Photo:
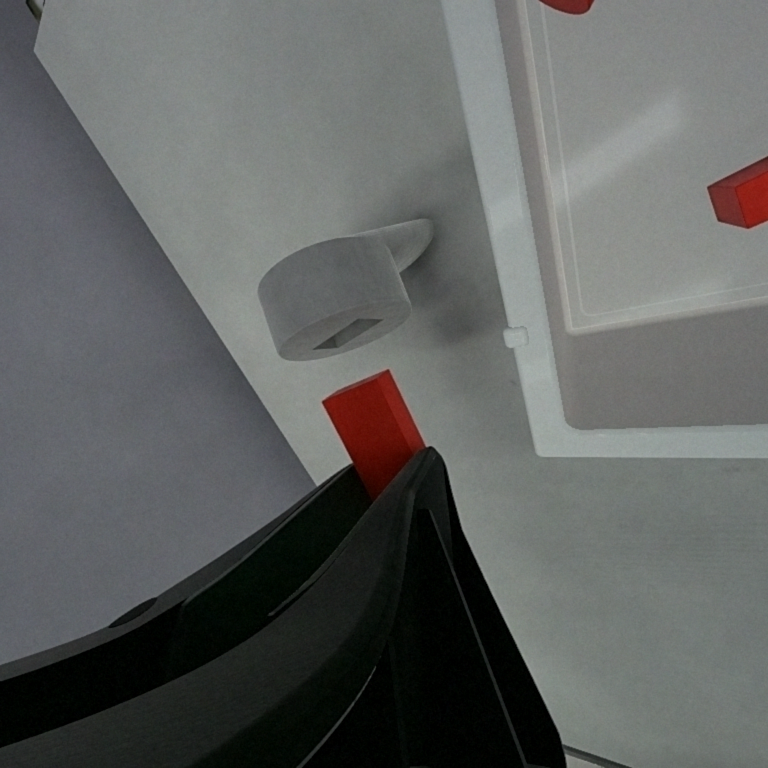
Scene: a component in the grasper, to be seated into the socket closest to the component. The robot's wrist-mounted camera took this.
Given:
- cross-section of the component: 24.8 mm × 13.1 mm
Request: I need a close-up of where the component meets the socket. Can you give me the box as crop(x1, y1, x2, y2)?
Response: crop(170, 270, 460, 560)
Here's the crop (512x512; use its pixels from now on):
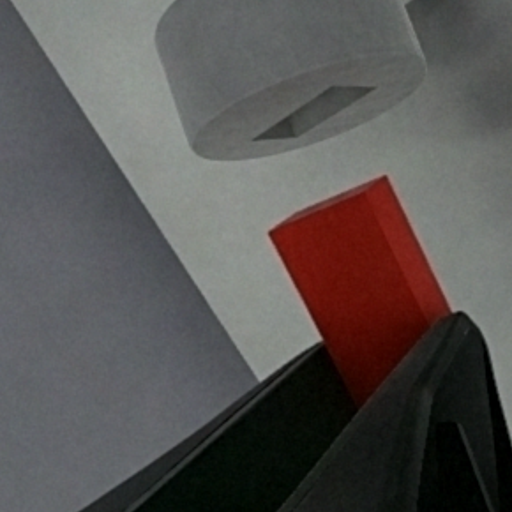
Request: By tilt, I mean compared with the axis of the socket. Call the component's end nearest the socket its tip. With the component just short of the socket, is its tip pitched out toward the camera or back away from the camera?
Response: Out toward the camera
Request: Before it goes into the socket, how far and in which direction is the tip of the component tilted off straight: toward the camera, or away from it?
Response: 14° toward the camera
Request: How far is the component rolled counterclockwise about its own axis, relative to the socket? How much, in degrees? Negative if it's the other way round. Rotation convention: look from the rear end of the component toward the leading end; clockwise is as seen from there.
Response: -10
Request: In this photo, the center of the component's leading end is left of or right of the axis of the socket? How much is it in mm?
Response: 4 mm left
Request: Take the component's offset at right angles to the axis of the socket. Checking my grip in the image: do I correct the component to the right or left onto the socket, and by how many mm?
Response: Right, 4 mm
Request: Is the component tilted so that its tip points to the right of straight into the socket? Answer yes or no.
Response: no
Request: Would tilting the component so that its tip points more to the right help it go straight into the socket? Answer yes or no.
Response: yes
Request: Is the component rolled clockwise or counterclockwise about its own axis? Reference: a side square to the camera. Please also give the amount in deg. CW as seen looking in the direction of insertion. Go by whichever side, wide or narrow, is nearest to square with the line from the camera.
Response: 31° counterclockwise
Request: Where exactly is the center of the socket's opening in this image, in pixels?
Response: [313, 114]
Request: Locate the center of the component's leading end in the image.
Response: [326, 202]
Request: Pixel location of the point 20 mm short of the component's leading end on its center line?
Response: [368, 286]
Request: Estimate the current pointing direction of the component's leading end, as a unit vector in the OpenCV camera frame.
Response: [-0.43, -0.89, -0.14]
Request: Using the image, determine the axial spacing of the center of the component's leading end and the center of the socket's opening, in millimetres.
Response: 19
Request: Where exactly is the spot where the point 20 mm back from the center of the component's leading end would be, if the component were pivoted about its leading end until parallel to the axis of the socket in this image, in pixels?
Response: [359, 294]
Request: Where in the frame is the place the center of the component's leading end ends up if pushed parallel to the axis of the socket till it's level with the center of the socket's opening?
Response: [296, 120]
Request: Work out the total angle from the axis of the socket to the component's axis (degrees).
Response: 15
